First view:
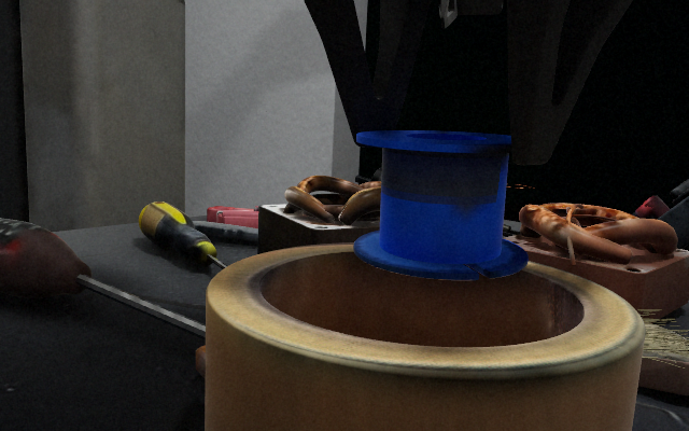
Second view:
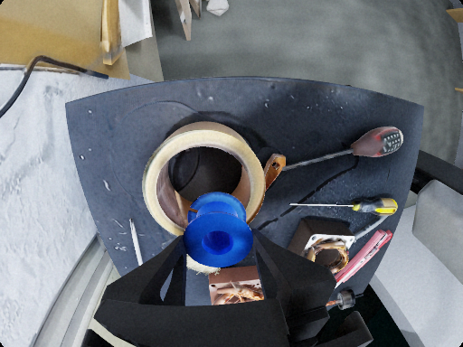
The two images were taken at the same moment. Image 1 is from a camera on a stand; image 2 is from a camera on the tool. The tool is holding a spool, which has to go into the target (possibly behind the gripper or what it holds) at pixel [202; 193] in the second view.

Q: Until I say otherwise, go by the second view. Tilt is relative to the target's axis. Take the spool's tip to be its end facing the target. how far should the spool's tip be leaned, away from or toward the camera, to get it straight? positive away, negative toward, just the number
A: -3°

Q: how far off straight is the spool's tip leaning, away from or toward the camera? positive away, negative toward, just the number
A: +3°

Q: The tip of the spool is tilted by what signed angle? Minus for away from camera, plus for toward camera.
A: -3°

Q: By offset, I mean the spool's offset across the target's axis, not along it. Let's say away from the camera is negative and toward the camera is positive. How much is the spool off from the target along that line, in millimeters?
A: -21.6 mm

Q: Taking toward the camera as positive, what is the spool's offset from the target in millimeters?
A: -21.6 mm

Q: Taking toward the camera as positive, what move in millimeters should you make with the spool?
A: 21.6 mm

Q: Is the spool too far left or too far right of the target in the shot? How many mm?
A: Right, 11.9 mm
